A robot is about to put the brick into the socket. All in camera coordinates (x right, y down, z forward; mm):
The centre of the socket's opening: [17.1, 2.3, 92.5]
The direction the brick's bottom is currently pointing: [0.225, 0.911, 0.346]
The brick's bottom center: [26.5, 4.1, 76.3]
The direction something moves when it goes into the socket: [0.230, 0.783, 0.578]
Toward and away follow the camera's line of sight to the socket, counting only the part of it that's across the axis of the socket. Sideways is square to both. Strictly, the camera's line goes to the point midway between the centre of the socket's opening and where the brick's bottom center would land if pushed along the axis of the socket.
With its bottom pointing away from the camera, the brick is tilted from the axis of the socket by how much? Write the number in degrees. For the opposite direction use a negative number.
-15
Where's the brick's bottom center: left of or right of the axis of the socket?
Right
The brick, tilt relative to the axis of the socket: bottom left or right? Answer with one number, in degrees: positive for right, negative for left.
+2
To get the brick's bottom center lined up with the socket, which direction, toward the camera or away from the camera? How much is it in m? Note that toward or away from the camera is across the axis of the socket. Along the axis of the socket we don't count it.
Away, 0.0125 m
